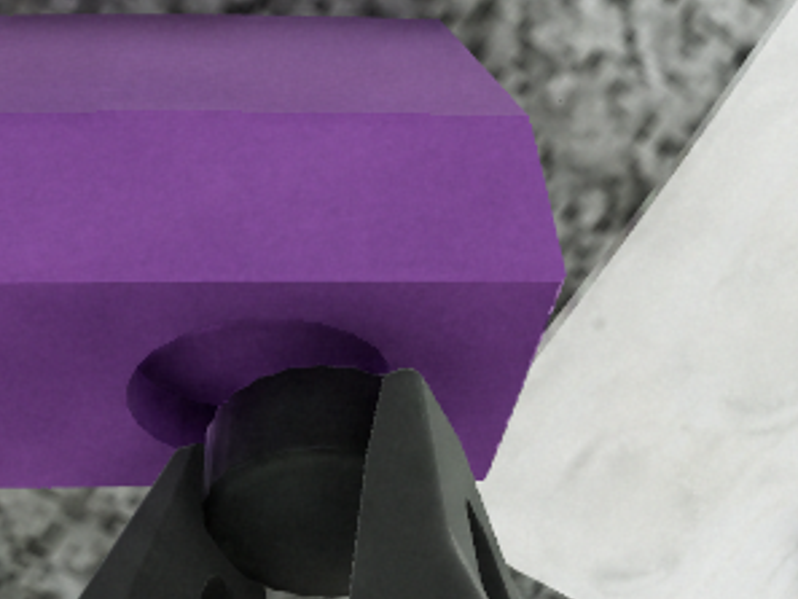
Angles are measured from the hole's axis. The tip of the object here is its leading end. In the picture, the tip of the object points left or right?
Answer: right
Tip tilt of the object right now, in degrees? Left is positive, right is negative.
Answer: -5°
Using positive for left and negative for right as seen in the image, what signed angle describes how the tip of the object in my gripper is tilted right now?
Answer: -5°
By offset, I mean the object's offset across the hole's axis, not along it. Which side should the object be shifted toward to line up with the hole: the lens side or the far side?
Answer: the far side
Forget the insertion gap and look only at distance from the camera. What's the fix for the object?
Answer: Move it away from the camera.
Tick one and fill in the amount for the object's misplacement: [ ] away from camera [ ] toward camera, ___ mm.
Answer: Toward camera, 1.4 mm
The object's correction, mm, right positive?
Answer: -7.1 mm
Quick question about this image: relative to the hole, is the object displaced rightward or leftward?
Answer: It's displaced rightward.
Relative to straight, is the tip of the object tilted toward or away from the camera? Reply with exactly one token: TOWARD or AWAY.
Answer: AWAY
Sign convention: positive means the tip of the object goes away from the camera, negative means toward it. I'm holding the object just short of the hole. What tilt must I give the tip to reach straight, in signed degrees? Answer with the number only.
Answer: -12
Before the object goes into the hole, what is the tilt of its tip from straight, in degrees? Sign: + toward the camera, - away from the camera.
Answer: -12°
